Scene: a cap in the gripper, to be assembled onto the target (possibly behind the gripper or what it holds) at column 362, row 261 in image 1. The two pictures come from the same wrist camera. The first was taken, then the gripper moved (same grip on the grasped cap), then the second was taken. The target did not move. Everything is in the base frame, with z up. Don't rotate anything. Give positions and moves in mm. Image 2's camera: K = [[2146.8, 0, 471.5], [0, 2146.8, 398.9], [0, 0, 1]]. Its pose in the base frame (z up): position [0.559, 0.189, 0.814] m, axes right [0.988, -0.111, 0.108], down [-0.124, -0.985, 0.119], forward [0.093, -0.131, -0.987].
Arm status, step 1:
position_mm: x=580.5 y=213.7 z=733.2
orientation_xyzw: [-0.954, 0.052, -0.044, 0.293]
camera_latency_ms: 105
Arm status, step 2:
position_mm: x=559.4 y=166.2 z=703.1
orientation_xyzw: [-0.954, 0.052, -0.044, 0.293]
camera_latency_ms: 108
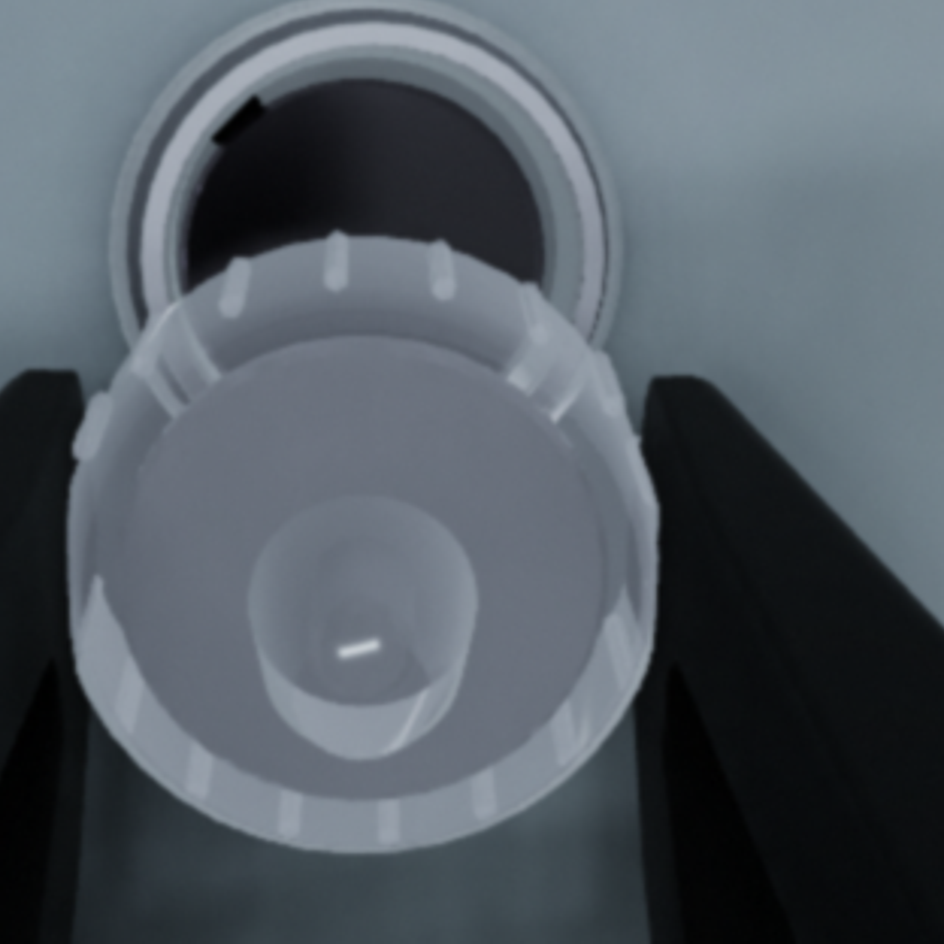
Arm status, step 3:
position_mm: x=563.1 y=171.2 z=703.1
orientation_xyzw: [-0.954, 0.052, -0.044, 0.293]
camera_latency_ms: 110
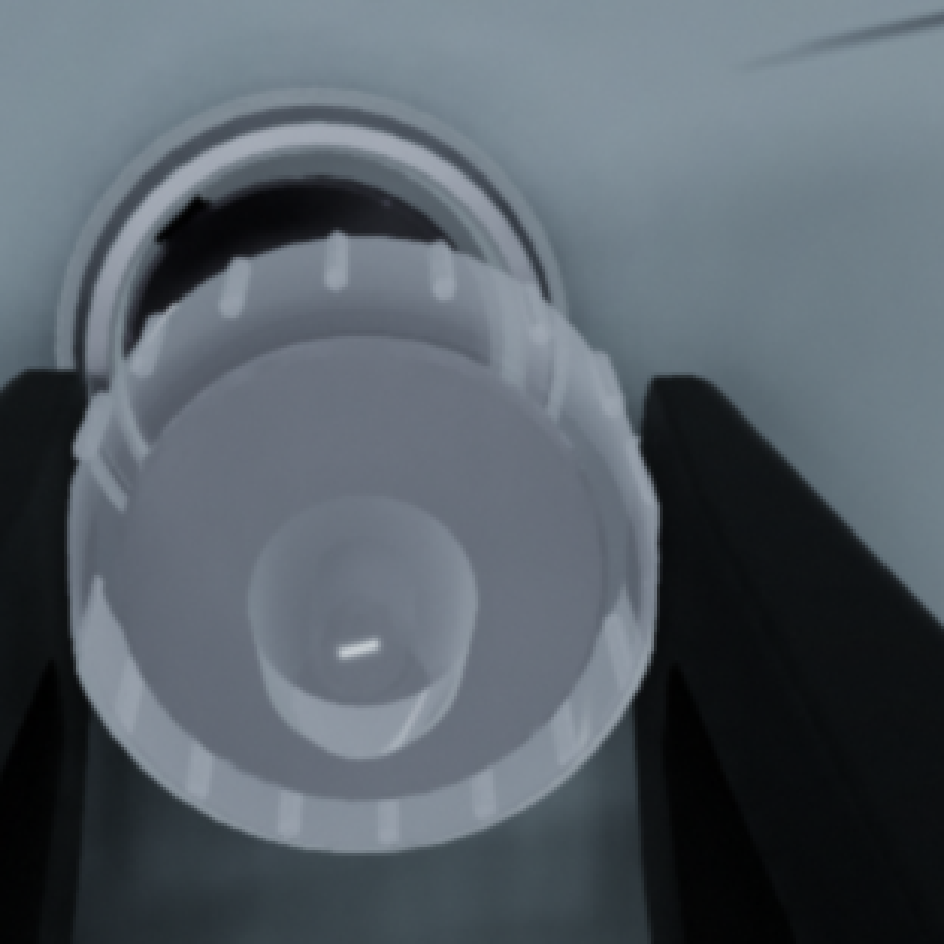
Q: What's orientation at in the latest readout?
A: [-0.954, 0.052, -0.044, 0.293]
